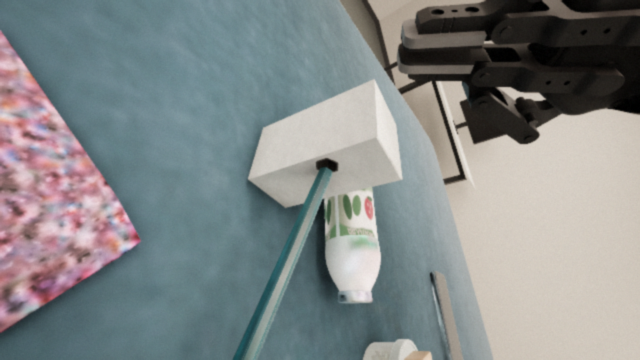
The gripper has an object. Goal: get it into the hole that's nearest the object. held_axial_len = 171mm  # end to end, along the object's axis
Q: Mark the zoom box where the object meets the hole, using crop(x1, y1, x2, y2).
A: crop(270, 140, 370, 240)
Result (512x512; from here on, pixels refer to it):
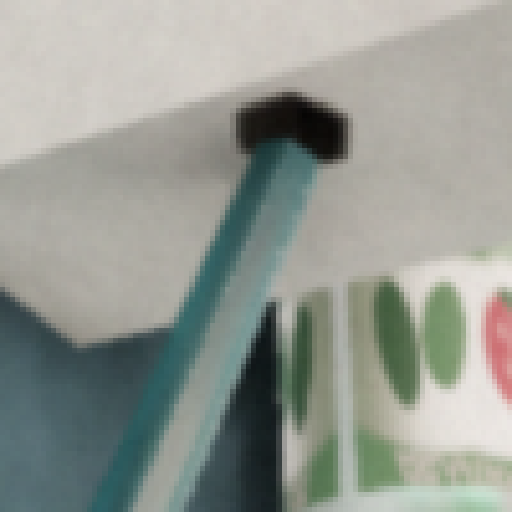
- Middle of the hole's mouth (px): (292, 133)
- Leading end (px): (288, 161)
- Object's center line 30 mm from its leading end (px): (185, 399)
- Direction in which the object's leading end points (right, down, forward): [0.31, -0.71, 0.63]
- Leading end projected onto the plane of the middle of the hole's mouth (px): (289, 148)
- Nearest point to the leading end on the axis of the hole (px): (291, 146)
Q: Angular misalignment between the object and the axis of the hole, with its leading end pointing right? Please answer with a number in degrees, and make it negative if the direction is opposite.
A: 14
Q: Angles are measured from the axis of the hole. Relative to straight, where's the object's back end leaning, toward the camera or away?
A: It's leaning toward the camera.
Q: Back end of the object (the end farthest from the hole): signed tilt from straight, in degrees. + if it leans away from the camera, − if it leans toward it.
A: -5°
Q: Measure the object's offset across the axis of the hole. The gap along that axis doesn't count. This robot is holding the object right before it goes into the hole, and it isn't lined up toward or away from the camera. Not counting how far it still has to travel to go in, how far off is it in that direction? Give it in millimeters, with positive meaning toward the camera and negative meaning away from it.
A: -2.5 mm
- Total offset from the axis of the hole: 2.5 mm
